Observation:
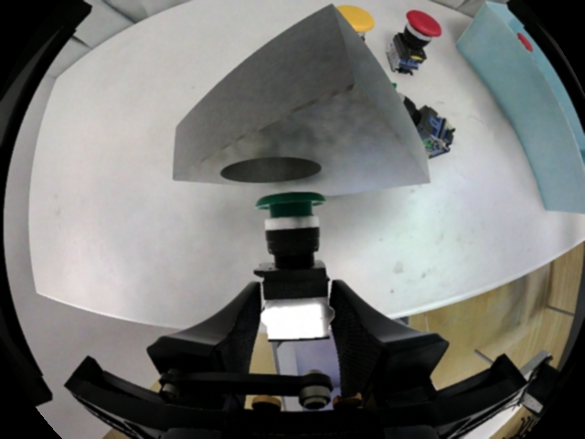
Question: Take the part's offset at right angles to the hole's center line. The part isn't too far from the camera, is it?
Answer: Yes, it is.
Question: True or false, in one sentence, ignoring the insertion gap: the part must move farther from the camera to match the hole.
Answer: False, it must not move farther from the camera.
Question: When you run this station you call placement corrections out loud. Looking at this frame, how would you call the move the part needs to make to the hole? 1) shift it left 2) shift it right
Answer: 1
